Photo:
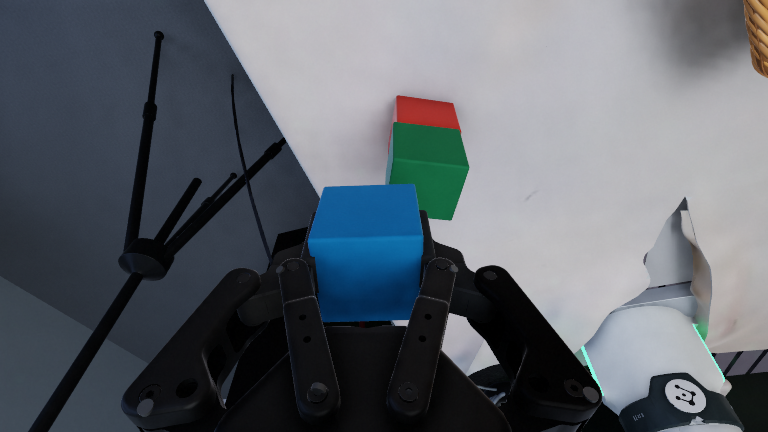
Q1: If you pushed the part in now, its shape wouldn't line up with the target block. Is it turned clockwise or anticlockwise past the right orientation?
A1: It's turned anticlockwise past it.
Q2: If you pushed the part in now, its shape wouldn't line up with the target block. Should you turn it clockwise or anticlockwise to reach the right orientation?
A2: Turn it clockwise.
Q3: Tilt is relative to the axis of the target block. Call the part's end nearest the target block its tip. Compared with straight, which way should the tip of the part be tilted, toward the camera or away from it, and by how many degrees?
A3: Toward the camera, 11°
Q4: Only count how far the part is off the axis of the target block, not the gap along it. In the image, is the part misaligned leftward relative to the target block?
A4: Yes
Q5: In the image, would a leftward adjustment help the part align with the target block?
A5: No
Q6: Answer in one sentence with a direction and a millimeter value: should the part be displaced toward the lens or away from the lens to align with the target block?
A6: It should be displaced 16 mm away from the lens.
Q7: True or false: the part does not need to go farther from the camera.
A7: False
